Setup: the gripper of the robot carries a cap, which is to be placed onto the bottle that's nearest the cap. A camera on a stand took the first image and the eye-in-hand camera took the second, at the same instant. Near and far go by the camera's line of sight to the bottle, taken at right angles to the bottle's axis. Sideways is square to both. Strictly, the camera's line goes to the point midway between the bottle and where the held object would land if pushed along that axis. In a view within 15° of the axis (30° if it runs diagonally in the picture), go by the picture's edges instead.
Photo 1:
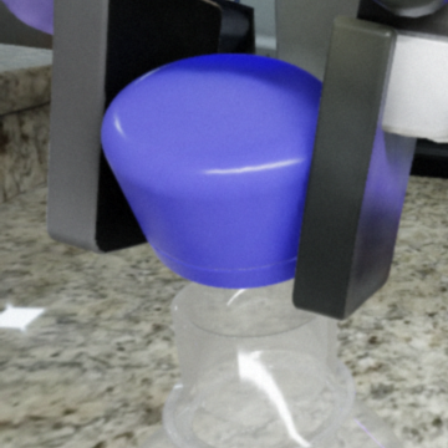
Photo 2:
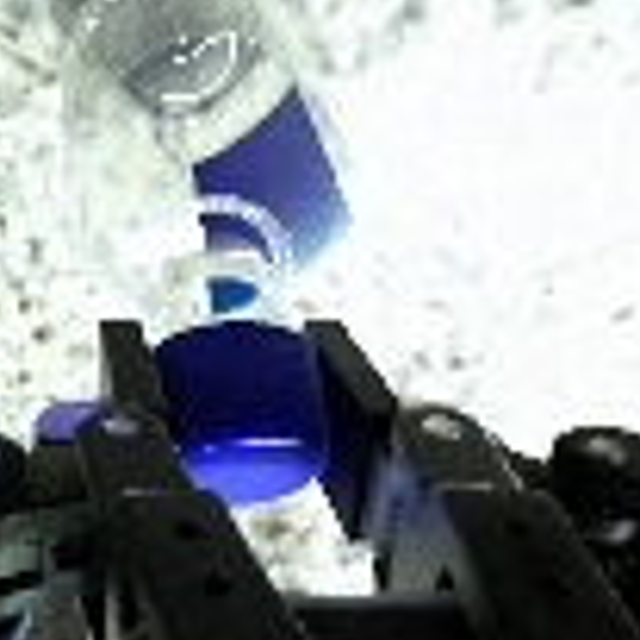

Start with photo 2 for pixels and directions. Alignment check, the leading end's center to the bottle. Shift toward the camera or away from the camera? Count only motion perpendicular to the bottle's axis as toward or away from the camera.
away
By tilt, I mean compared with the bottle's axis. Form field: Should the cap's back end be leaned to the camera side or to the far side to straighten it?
The back end should be leaned 24.1° to the camera side.
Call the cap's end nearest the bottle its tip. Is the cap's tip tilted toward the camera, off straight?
Yes.
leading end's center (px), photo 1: (257, 213)
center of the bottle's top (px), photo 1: (259, 297)
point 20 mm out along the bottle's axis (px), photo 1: (251, 182)
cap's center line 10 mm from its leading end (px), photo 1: (242, 163)
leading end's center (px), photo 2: (224, 367)
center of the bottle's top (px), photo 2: (220, 328)
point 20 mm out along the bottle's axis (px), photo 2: (229, 396)
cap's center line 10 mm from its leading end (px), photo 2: (231, 421)
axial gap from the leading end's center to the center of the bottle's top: 14.5 mm
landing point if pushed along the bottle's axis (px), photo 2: (218, 320)
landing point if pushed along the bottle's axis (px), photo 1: (262, 292)
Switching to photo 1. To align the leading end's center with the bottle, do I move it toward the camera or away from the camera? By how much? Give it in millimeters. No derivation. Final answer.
toward, 1.6 mm
